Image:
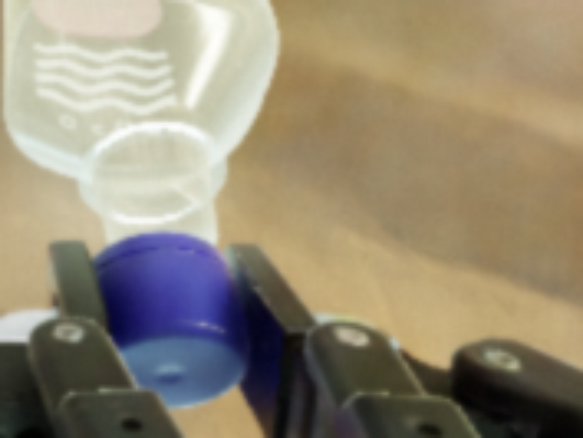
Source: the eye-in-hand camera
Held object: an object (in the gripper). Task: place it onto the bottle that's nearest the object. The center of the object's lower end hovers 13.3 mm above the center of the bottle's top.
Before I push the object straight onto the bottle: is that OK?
No. Shift the object 2.8 mm right and 6.7 mm farther from the camera. Then guide it straight on.
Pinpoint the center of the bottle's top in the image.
x=162, y=241
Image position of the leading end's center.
x=154, y=275
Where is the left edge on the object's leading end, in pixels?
x=81, y=285
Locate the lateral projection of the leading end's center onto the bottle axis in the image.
x=171, y=293
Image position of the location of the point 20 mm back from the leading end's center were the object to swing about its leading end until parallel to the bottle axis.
x=168, y=366
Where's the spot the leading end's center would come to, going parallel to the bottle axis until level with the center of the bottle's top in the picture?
x=145, y=223
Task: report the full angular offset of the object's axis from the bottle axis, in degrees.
1 degree
